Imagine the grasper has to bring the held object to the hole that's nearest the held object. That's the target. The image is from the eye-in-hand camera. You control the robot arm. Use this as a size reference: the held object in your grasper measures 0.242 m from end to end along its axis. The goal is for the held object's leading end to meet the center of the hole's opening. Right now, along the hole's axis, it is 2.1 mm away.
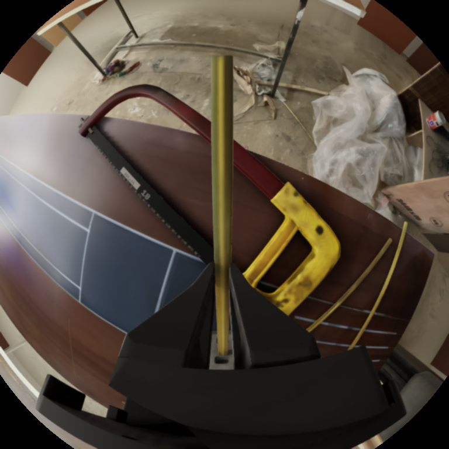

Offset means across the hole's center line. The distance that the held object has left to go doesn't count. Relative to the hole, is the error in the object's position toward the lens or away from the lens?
Away from the lens

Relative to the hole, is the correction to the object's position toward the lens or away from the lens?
Toward the lens

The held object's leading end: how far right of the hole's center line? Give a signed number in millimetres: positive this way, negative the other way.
+3.4

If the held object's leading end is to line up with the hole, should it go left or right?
left

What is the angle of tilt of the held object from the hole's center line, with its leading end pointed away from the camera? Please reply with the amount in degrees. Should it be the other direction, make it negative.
+3

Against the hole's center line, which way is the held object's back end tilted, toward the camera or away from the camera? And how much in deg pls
toward, 3°

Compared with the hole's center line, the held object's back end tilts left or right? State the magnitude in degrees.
right, 6°

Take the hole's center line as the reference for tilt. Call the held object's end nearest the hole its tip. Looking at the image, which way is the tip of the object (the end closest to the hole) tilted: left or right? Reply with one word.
left

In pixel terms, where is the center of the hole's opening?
(221, 359)

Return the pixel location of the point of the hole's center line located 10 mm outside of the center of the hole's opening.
(220, 356)

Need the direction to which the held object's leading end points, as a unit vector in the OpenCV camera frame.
[0.00, 0.90, 0.44]

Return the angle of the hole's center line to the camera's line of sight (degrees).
25°

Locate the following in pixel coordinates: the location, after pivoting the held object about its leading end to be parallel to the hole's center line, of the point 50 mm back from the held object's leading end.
(216, 330)

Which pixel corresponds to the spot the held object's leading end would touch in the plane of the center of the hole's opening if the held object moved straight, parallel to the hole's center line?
(223, 354)
